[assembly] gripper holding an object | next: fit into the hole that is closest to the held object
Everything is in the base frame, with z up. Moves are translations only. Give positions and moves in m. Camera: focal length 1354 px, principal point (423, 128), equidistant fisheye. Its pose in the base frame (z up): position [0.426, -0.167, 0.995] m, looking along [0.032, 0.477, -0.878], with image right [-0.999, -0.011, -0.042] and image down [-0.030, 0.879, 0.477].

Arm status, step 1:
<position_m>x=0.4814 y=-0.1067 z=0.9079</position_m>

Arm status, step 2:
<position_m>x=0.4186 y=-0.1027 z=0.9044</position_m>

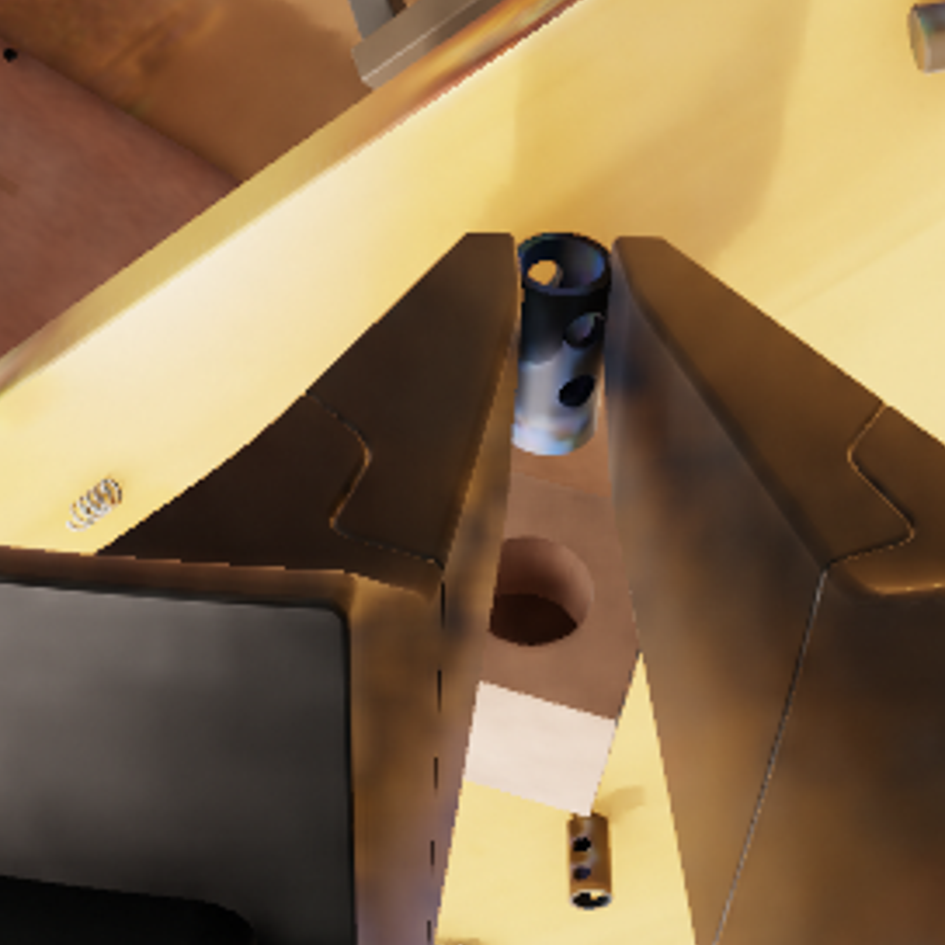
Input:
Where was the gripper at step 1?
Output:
x=0.4814 y=-0.1067 z=0.9079

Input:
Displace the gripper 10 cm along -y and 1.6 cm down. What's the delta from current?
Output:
x=0.0000 y=-0.1000 z=-0.0160
